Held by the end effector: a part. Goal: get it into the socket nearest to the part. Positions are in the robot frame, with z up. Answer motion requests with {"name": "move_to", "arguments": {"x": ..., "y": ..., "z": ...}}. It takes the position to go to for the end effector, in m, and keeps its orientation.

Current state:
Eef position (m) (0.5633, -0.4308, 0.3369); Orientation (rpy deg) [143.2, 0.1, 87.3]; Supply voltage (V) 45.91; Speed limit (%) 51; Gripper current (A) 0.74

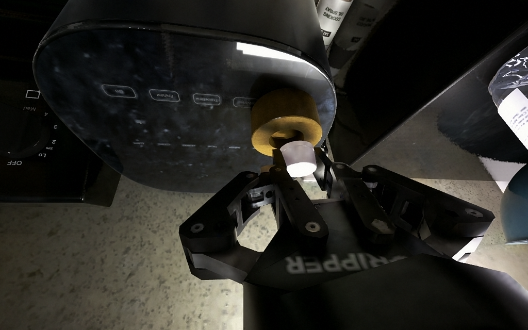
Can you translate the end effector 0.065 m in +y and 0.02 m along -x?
{"name": "move_to", "arguments": {"x": 0.5433, "y": -0.3658, "z": 0.3369}}
